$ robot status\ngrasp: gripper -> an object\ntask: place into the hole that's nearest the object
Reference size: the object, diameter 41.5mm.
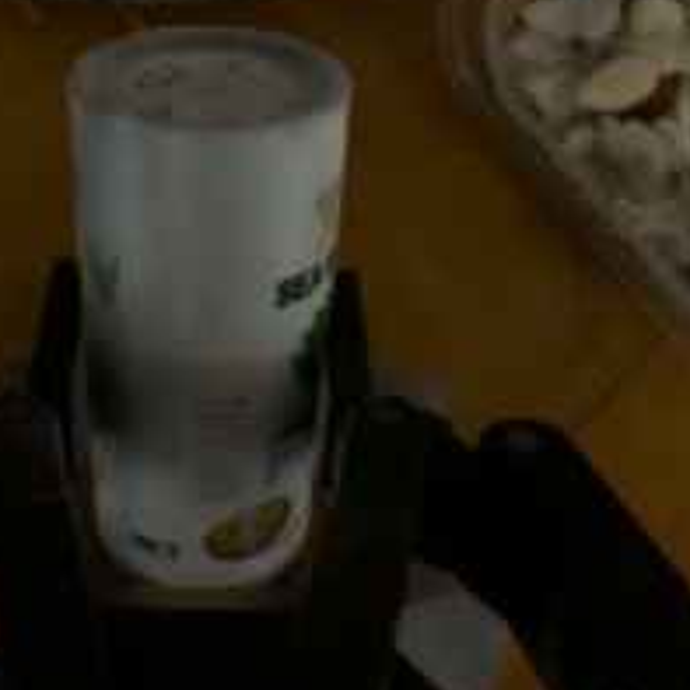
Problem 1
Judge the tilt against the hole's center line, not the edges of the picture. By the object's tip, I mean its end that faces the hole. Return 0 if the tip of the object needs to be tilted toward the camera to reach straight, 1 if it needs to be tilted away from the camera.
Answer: 0
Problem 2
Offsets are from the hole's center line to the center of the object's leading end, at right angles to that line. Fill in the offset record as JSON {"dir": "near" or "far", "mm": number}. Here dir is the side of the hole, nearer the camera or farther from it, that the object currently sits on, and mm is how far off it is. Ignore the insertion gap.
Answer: {"dir": "near", "mm": 5}
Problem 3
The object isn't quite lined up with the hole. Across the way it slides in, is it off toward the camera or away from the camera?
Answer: toward
